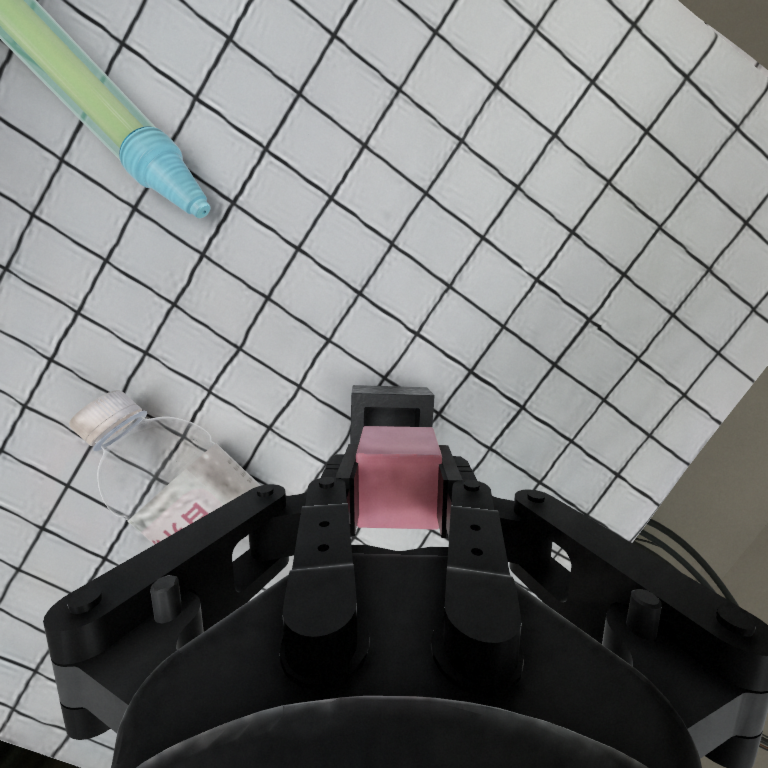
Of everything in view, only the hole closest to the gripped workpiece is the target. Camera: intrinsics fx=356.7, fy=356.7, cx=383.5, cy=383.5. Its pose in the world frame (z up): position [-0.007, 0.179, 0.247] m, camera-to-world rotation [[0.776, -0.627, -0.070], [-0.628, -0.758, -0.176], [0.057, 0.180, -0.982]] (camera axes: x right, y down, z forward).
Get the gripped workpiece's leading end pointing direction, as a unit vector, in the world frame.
[0.09, -0.03, -1.00]
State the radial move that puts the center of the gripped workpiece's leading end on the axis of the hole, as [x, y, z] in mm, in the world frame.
[-3.8, -7.0, 0.0]
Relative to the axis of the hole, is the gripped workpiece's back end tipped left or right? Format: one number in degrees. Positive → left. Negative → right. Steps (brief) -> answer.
Leading end at [397, 457]
30 mm back along its center line: [398, 489]
If it were straight, that would be at [405, 487]
The difference has a component of 7.3 px left
At about 2.54 px/mm, that's 7.3 / 2.54 = 2.9 mm
Its back end leans asin(2.9 / 30) = 6° that way, so its leading end points right
So: 6
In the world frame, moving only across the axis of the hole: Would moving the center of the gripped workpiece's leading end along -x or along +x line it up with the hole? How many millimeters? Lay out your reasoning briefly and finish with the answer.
Move right ≈ -0.4 mm, along [0.90, -0.43, 0.00]
Move farther from the camera ≈ 8.0 mm, along [-0.43, -0.90, 0.00]
x: -0.4 × 0.9 + 8.0 × -0.43 = -3.8 mm
So: -x, 3.8 mm
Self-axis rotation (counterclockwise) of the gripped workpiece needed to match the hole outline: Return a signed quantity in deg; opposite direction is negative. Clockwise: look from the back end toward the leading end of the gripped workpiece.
-2
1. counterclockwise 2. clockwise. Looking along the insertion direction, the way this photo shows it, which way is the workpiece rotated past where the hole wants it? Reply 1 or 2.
1
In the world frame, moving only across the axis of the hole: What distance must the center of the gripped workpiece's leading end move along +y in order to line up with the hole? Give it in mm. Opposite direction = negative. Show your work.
Move right ≈ -0.4 mm, along [0.90, -0.43, 0.00]
Move farther from the camera ≈ 8.0 mm, along [-0.43, -0.90, 0.00]
y: -0.4 × -0.43 + 8.0 × -0.9 = -7.0 mm
So: -7.0
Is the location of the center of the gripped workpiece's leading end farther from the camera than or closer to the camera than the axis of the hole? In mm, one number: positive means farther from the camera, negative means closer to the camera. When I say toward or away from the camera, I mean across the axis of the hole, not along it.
-8.0
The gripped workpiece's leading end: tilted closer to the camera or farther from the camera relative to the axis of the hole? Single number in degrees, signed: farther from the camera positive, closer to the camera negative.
-1
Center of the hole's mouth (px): [391, 433]
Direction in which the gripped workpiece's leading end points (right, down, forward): [0.03, -0.21, 0.98]
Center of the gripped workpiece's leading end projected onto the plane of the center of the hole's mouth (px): [388, 422]
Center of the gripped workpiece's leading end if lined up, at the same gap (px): [400, 473]
